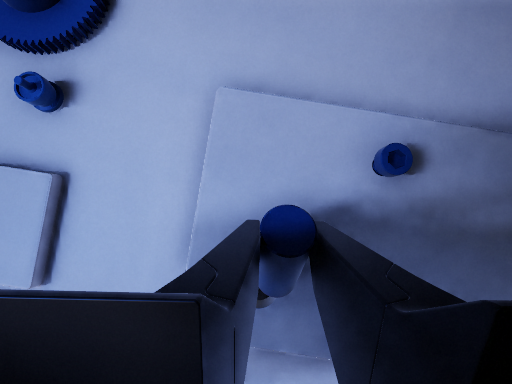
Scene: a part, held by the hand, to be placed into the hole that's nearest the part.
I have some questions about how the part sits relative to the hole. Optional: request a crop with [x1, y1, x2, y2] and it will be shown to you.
[190, 164, 410, 384]
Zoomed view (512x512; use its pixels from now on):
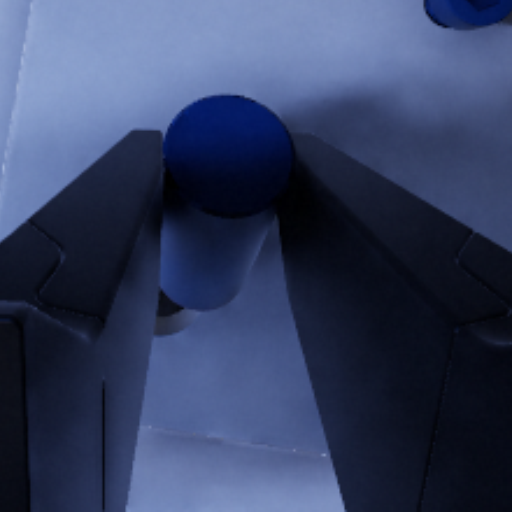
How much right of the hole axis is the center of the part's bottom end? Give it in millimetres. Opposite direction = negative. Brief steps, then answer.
Leading end at (200,264), hole at (159,287)
Gap along the axis ≈ 6.3 mm
Pushed straight in, it lands at (198,258)
Its miss has a component of 38.5 px right
Scale that way ≈ 5.64 px/mm
Offset = 38.5 / 5.64 = 6.8 mm
Answer: 6.8
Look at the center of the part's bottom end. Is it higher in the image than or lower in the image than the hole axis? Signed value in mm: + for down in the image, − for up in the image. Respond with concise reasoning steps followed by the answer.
Leading end at (200,264), hole at (159,287)
Gap along the axis ≈ 6.3 mm
Pushed straight in, it lands at (198,258)
Its miss has a component of 29.4 px up in the image
Scale that way ≈ 5.72 px/mm
Offset = 29.4 / 5.72 = 5.1 mm
Answer: -5.1
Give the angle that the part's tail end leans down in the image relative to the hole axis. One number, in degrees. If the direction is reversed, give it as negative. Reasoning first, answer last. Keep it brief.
Leading end at (200,264)
30 mm back along its center line: (215,205)
If it were straight, that would be at (215,303)
The difference has a component of 93.9 px up in the image
At about 7.43 px/mm, that's 93.9 / 7.43 = 12.6 mm
Its tail end leans asin(12.6 / 30) = 25° that way, so its leading end points down in the image
Answer: -25
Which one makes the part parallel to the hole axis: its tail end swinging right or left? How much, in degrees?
Left, 1°
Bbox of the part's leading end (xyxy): [153, 219, 247, 311]
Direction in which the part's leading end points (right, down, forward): [-0.02, 0.48, 0.88]
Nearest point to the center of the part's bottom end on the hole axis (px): (160,295)
